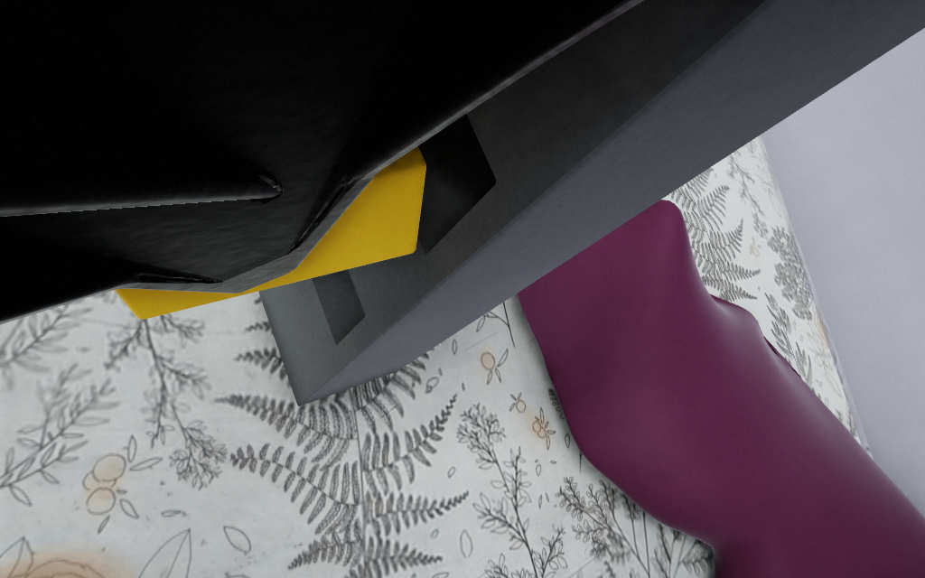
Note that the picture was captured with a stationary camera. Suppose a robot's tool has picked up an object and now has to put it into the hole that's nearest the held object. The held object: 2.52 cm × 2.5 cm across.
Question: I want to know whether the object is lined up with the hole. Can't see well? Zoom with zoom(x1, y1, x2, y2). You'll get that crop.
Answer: zoom(250, 0, 630, 380)
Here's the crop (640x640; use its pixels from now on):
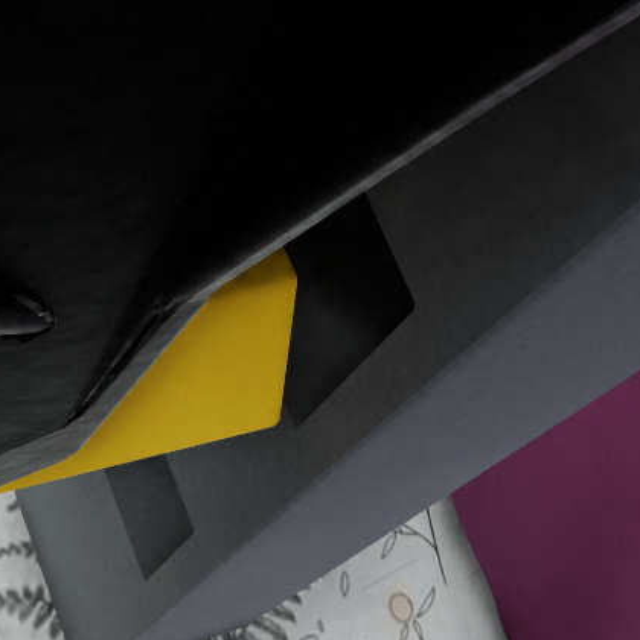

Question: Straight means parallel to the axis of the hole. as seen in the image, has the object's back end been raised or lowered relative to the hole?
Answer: it's been lowered.

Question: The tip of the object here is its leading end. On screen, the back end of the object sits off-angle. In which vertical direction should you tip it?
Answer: Up

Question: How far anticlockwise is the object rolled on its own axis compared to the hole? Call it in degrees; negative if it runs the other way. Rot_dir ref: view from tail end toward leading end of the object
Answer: 13

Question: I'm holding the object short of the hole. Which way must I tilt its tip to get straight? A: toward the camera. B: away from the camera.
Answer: B

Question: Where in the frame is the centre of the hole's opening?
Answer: (300, 262)

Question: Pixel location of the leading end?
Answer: (252, 272)

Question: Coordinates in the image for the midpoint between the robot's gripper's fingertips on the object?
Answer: (67, 288)

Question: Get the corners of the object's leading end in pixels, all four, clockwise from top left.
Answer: (220, 99), (301, 278), (281, 426), (217, 267)

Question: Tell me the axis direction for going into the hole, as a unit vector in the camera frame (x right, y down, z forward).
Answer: [0.80, -0.23, 0.55]

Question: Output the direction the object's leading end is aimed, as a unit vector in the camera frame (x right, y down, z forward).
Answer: [0.92, -0.25, 0.30]

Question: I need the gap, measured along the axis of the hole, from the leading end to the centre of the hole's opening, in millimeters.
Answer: 6 mm

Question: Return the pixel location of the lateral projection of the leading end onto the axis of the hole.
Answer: (253, 267)

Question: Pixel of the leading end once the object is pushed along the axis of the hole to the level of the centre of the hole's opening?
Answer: (299, 266)
